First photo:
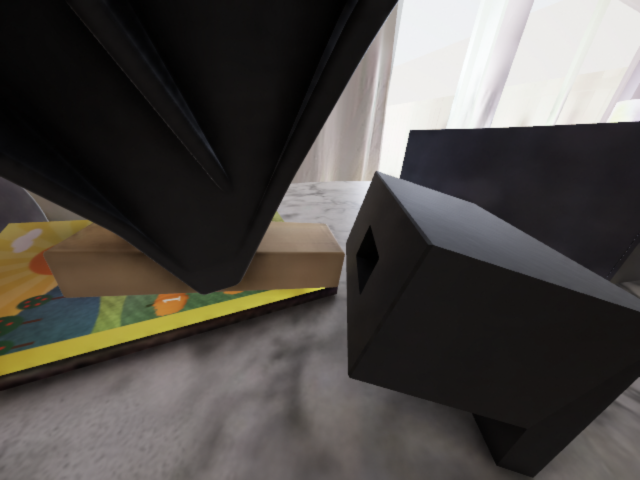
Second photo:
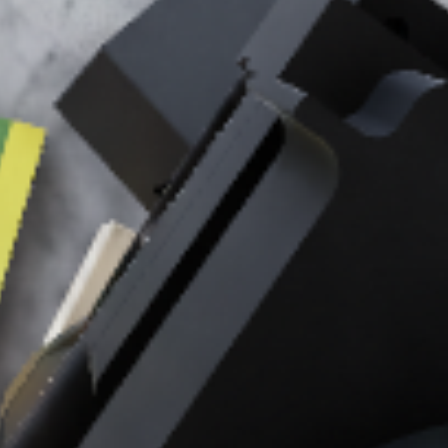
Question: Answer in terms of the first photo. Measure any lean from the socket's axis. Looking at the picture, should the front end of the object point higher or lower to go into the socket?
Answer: lower
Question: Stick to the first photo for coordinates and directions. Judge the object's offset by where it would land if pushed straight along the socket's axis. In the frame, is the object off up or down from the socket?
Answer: down
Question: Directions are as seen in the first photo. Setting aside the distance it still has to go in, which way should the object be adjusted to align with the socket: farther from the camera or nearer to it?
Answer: Nearer
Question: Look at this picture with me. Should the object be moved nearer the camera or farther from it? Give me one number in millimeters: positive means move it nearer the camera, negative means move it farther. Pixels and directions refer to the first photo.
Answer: +5.6 mm
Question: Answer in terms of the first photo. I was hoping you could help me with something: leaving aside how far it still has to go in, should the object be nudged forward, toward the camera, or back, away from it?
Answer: forward
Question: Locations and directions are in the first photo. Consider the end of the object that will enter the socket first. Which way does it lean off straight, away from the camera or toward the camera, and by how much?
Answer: Away from the camera, 13°
